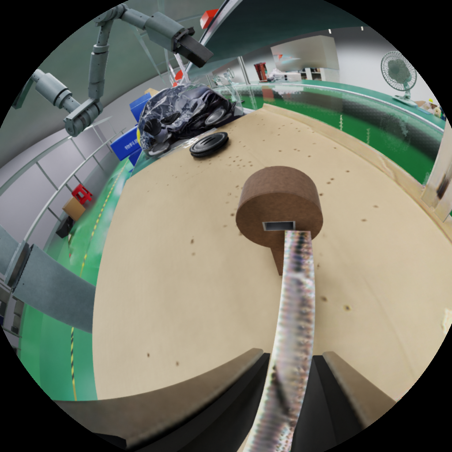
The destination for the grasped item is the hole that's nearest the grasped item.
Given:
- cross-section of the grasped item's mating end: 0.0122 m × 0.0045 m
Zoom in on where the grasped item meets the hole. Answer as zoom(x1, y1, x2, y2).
zoom(210, 180, 340, 310)
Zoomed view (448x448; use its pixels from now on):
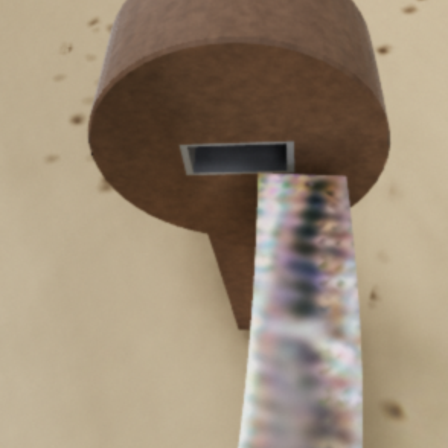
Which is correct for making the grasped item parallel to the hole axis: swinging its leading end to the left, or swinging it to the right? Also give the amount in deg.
0°
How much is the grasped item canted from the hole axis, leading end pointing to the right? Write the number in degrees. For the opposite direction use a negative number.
0
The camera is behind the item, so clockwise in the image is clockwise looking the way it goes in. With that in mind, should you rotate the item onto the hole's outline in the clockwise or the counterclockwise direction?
Rotate it in the clockwise direction.
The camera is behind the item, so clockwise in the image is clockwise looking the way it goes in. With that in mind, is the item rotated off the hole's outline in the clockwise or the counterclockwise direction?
It's rotated off in the counterclockwise direction.
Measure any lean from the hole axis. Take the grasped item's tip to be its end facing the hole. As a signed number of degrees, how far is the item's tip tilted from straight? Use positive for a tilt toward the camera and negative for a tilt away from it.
-5°
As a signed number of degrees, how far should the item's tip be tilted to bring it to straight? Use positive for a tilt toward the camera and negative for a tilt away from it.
+5°
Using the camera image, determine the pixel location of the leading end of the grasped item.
(302, 181)
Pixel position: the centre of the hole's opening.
(238, 159)
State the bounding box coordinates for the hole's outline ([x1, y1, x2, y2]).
[186, 143, 287, 173]
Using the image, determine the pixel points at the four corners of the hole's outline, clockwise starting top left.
(186, 146), (286, 143), (287, 170), (193, 173)
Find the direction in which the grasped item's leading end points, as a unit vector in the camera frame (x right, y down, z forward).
[0.24, -0.73, 0.64]
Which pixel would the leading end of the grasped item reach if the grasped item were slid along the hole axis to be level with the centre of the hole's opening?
(301, 166)
